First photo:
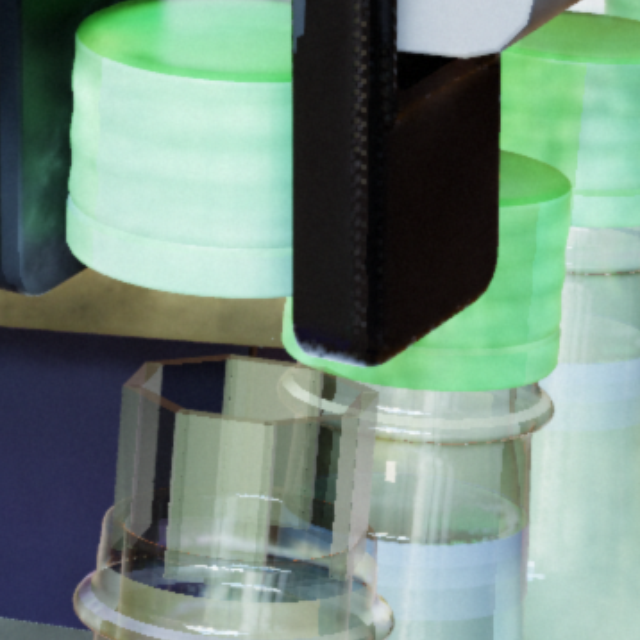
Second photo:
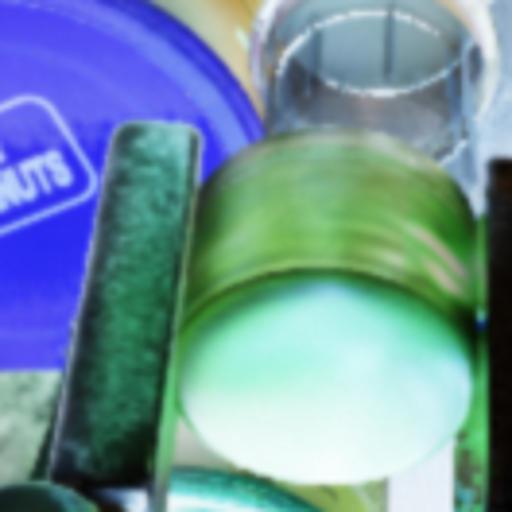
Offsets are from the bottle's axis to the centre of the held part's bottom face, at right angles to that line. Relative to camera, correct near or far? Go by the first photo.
Near
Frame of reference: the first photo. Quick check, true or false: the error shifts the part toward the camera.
False
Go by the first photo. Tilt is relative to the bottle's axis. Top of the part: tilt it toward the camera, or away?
Away
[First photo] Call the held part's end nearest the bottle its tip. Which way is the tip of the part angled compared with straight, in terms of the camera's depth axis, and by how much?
Away from the camera, 4°
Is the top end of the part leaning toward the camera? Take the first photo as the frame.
Yes
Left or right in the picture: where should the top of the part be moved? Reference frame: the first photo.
Right
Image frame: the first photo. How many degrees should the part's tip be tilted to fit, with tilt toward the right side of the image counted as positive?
-2°
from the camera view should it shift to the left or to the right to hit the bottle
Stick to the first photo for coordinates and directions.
to the right
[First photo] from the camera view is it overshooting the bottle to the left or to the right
to the left
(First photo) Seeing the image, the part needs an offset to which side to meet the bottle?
The right
